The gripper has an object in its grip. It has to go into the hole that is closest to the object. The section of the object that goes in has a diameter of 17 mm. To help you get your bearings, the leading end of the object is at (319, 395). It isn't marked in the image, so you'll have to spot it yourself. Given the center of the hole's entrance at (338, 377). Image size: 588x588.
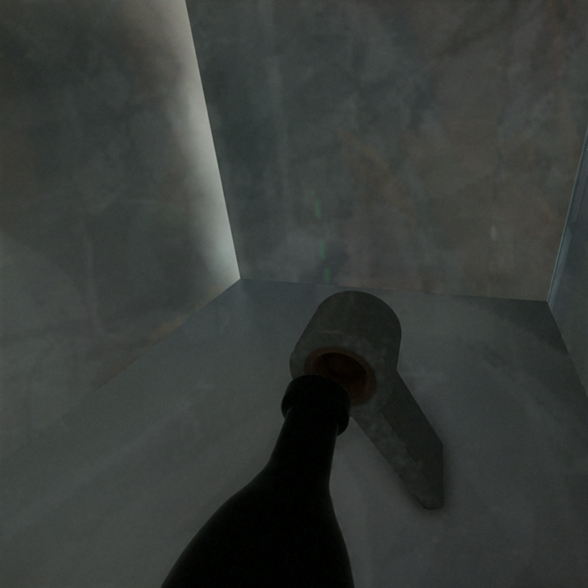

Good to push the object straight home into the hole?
Not yet. Tilt the object's back end 5° to the left and 4° toward the viewer, pivoting on its leading end. Shift the object 3.2 mm to the right and 5.7 mm away from the viewer. Then push it straight in.
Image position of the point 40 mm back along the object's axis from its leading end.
(267, 584)
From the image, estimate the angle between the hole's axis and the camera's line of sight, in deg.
42°
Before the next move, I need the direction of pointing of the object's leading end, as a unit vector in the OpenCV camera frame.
[0.27, -0.54, 0.80]
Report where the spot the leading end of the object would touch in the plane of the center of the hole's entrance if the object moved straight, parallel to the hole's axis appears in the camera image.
(333, 359)
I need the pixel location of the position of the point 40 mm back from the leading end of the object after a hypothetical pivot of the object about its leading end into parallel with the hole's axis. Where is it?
(249, 567)
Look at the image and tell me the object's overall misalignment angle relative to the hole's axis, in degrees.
7°
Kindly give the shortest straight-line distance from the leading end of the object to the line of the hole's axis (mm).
6.5 mm
